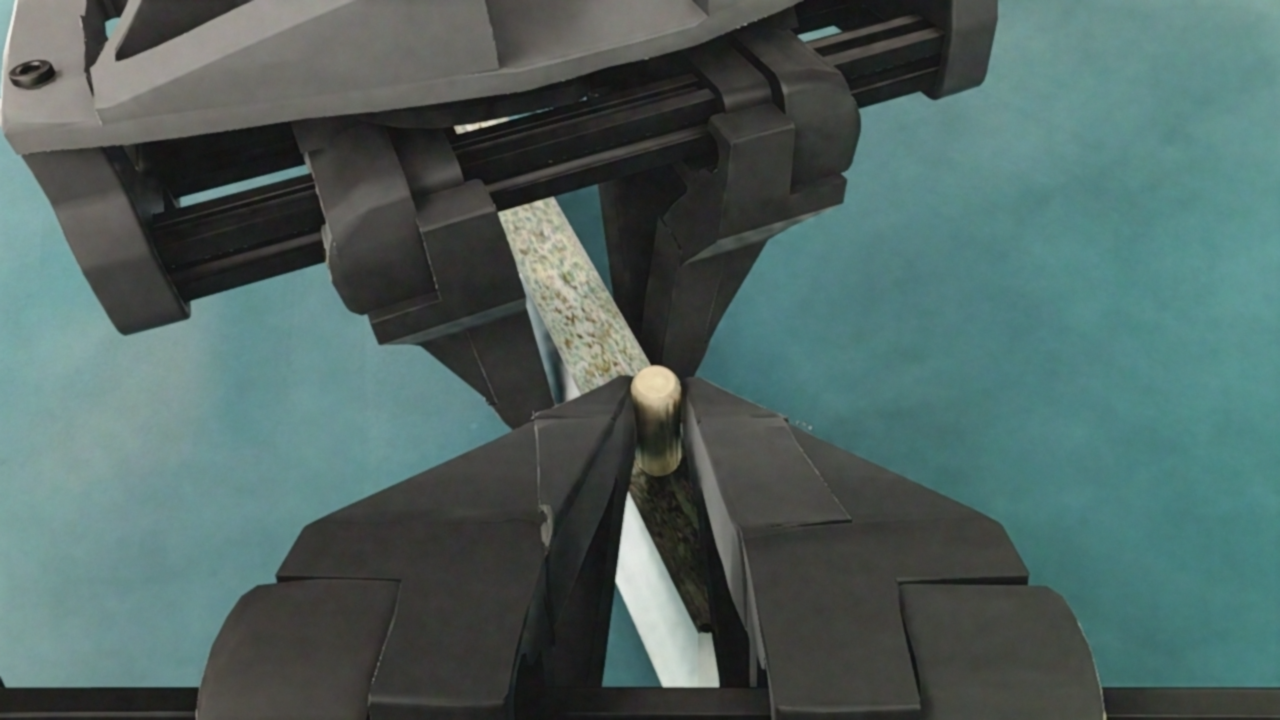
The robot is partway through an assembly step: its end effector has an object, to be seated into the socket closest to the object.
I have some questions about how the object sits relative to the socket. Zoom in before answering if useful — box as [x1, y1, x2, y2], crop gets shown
[570, 310, 790, 530]
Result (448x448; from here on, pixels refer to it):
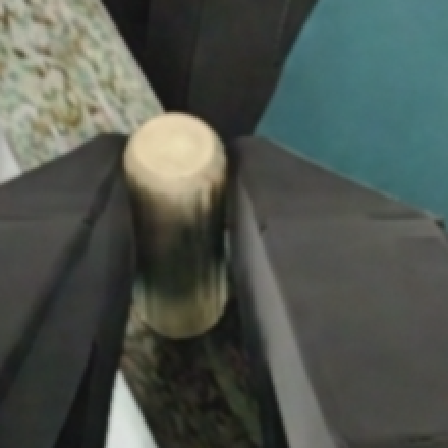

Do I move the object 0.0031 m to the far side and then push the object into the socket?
Not yet. Tilt the object's rear end 6° to the far side, pivoting on its leading end. Then make that move, and push it straight in.
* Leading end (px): [180, 309]
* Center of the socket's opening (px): [179, 300]
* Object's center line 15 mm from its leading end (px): [176, 212]
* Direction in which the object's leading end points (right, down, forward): [0.03, 0.61, 0.79]
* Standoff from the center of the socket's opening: 0.0027 m
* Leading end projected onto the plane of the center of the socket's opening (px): [181, 328]
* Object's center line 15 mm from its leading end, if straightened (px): [174, 198]
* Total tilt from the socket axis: 6°
